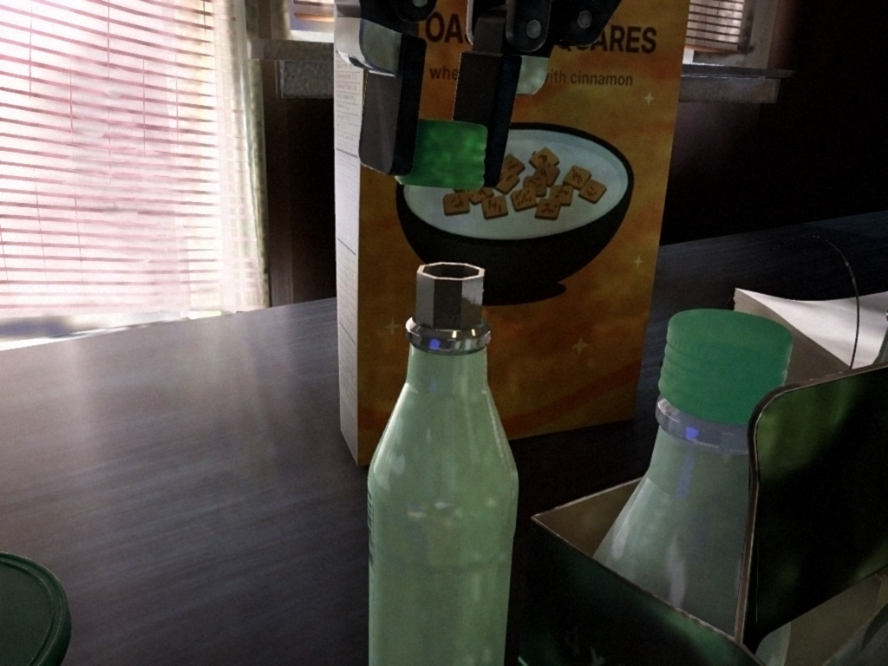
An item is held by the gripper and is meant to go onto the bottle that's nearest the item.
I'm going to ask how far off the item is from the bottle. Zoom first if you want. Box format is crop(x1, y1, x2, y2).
crop(360, 90, 630, 360)
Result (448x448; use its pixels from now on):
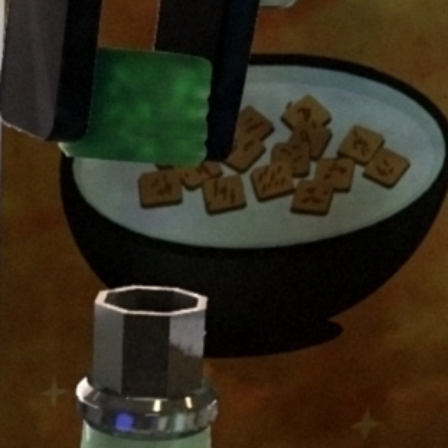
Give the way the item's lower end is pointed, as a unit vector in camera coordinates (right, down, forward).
[-0.08, 0.97, 0.21]
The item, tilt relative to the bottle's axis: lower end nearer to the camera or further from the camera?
nearer
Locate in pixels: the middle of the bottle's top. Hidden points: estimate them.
(151, 300)
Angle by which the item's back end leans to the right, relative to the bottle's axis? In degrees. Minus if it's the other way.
2
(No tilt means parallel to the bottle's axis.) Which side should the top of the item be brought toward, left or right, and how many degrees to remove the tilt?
Left, 2°
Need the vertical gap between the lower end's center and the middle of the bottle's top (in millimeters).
23.0
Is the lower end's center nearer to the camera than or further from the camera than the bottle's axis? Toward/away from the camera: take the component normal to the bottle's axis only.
further
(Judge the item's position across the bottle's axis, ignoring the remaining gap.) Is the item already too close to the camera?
No
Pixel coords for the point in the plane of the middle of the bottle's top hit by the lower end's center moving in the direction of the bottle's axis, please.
(127, 288)
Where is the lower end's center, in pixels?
(131, 161)
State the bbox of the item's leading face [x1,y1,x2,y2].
[59, 155, 203, 167]
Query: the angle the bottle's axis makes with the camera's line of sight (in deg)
76
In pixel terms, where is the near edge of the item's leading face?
(131, 162)
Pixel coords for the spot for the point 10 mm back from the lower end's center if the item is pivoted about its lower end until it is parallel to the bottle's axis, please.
(133, 102)
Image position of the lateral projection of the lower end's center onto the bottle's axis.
(156, 168)
